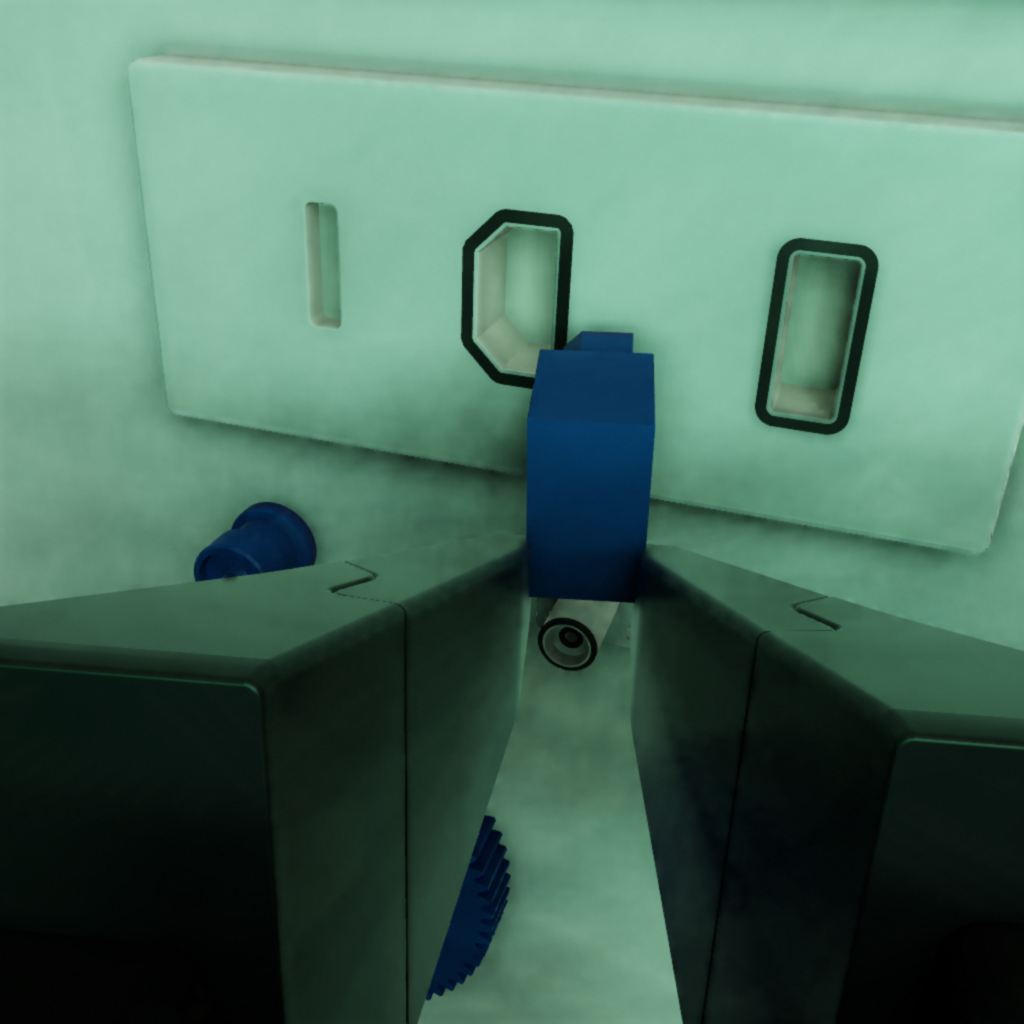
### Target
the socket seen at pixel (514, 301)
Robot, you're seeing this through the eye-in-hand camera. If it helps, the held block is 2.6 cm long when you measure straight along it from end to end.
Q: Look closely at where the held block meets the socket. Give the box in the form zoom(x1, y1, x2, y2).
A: zoom(460, 130, 890, 560)
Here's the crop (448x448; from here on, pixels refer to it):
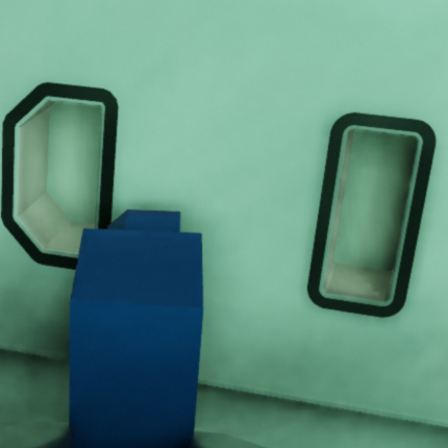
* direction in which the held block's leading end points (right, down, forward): [0.10, -0.54, 0.83]
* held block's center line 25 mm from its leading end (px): [132, 395]
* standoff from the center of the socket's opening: 9.8 mm
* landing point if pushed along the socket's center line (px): [161, 249]
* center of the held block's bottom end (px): [141, 277]
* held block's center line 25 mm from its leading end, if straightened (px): [77, 365]

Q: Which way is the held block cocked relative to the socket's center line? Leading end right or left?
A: left

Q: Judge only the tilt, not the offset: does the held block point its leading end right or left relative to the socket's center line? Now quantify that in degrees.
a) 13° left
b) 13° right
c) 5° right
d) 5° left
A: a

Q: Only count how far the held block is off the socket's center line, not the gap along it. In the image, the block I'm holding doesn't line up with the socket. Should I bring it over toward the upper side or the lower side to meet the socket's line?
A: upper

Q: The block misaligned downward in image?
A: Yes

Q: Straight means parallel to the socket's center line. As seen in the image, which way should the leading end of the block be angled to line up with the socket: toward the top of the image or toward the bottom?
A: bottom
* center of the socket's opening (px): [56, 178]
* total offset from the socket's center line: 15.5 mm
